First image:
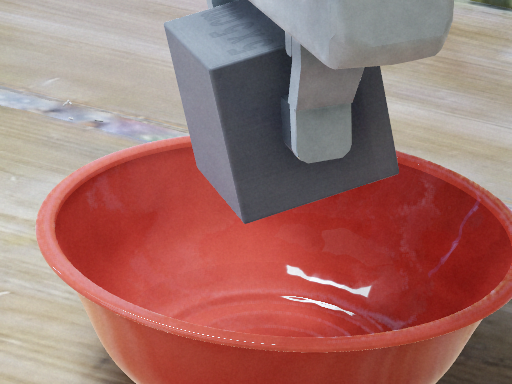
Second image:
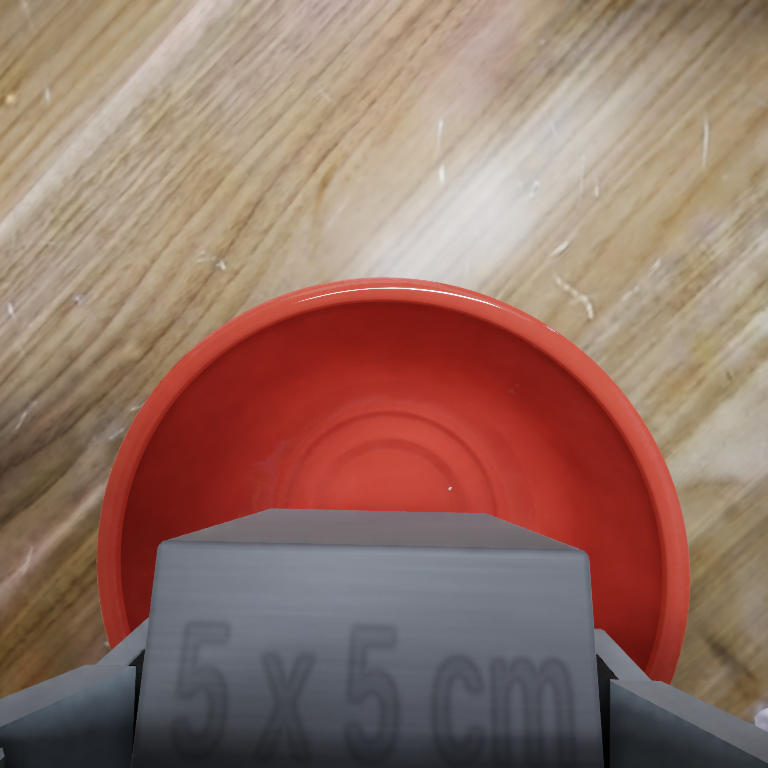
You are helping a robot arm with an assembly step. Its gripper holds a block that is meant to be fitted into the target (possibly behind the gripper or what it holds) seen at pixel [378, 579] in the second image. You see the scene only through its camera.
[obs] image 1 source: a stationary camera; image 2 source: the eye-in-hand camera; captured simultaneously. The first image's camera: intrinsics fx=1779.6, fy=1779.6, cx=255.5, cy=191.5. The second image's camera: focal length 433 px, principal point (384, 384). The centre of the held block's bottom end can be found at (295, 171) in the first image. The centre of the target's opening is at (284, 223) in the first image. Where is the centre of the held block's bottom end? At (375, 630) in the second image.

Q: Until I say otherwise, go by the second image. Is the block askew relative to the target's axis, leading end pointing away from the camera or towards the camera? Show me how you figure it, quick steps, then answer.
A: Leading end at (375, 630)
30 mm back along its center line: (372, 695)
If it were straight, that would be at (359, 743)
The difference has a component of 44.1 px towards the camera
At about 5.93 px/mm, that's 44.1 / 5.93 = 7.4 mm
Its tail end leans asin(7.4 / 30) = 14° that way, so its leading end points away from the camera
=> Away

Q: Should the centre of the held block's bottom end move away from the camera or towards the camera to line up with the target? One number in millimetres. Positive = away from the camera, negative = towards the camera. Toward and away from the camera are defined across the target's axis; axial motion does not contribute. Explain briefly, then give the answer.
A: The second image: leading end at (375, 630), target at (378, 579)
The first image: leading end at (295, 171), target at (284, 223)
Let g be the gap along the axis, d the offset away from the second image's camera, and s the offset to the right in the second image
s ≈ 1.3 mm
In the second image it looks 10.8 mm out along the axis: 0.45 g + 0.89 d - 0.01 s = 10.8
In the first image it looks 17.5 mm out along the axis: 0.91 g + 0.09 d + 0.41 s = 17.5
Solving: g = 18.4 mm, d = 2.9 mm
=> -2.9

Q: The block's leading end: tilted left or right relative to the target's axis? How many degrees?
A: Left, 2°

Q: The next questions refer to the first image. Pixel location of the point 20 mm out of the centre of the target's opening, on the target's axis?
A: (288, 168)

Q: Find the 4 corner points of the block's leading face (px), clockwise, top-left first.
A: (196, 168), (341, 122), (400, 174), (244, 225)

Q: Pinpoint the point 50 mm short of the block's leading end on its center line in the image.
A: (266, 30)

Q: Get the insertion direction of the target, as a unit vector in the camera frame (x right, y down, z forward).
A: [-0.05, 0.91, 0.41]

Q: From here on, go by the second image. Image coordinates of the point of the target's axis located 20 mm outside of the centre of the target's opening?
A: (371, 621)

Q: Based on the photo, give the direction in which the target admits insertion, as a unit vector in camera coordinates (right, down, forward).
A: [0.07, -0.04, 1.00]

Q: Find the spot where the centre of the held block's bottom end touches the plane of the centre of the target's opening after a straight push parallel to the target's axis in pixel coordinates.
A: (381, 589)

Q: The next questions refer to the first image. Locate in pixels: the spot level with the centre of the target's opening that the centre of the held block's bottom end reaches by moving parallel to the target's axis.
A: (292, 221)

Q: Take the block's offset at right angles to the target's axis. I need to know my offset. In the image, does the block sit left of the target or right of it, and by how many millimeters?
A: Right of it, 2.5 mm

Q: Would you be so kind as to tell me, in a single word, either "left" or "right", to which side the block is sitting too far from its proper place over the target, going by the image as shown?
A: right

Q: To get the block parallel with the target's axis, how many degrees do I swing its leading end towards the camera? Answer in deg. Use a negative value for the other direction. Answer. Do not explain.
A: 2

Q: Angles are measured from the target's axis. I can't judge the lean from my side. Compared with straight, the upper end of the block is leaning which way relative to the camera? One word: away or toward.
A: toward
